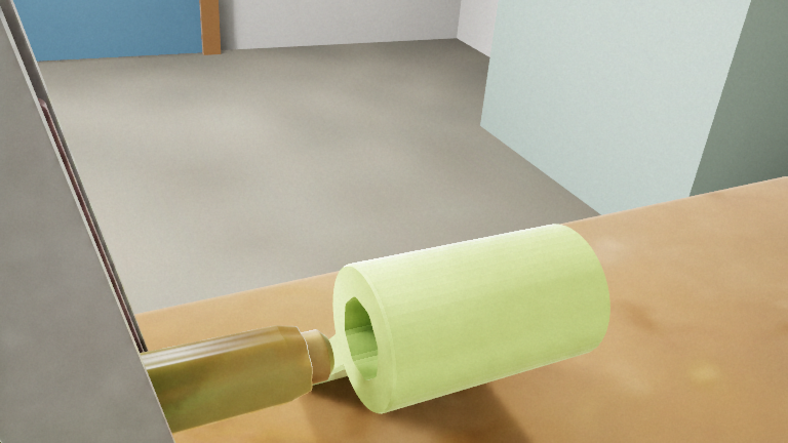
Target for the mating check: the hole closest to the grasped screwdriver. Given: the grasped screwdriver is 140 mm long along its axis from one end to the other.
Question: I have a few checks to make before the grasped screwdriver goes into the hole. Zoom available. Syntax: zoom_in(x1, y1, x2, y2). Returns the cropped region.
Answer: zoom_in(140, 123, 460, 443)
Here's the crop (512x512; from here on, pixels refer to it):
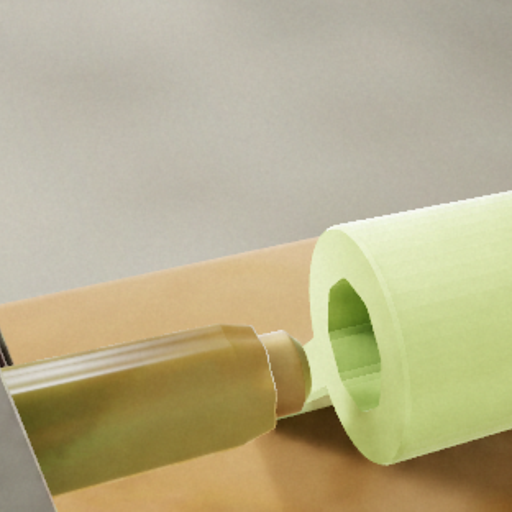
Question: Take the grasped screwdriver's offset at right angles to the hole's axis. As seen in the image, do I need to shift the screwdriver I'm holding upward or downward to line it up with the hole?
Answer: upward
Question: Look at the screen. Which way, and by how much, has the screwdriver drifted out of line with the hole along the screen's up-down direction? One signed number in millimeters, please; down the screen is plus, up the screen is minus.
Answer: +1.2 mm
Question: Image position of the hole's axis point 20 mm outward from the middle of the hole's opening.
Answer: (194, 384)
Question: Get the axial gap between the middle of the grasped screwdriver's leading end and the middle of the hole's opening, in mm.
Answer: 6.8 mm
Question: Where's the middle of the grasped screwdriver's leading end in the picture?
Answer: (300, 368)
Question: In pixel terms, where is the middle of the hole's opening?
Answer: (353, 345)
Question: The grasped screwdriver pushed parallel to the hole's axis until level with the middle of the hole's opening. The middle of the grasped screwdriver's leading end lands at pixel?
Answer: (352, 355)
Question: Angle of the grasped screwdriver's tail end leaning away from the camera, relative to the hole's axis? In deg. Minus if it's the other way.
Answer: -1.4
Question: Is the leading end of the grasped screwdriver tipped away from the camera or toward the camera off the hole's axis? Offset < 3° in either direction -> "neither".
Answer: neither
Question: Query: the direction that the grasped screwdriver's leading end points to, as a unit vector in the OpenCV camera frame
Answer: [0.89, -0.14, 0.43]
